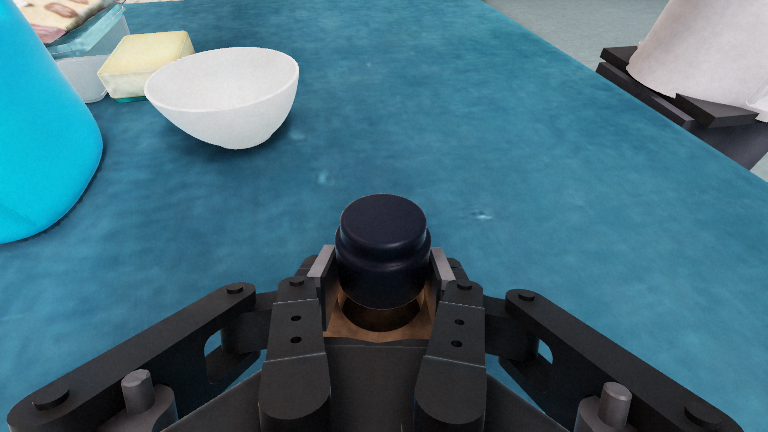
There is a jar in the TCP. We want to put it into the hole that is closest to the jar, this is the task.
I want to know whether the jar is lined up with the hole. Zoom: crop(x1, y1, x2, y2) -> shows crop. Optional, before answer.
crop(280, 180, 450, 350)
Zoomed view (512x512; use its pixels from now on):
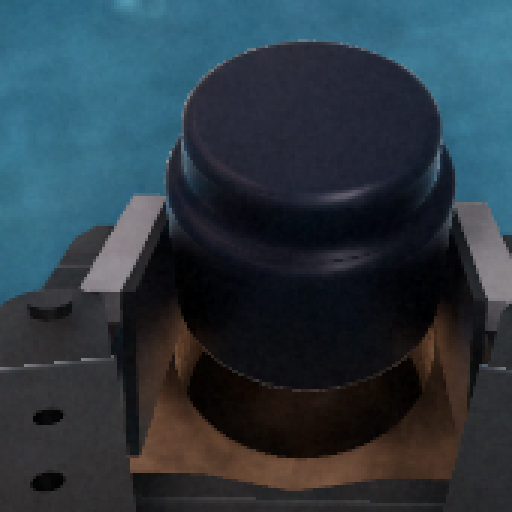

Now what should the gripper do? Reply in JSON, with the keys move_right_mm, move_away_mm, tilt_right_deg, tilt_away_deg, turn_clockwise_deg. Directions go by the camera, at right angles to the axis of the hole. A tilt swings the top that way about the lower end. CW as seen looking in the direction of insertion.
{"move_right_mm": -0.8, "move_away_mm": -2.4, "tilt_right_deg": -1, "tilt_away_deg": -8, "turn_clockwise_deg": 0}
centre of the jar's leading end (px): [308, 288]
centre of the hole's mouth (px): [303, 334]
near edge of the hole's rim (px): [304, 458]
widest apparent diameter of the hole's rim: 260 px
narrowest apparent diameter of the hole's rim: 226 px
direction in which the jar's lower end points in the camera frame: [-0.02, 0.79, 0.62]
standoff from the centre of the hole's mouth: 9.4 mm
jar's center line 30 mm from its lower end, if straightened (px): [307, 158]
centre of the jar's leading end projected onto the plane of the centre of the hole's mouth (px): [308, 321]
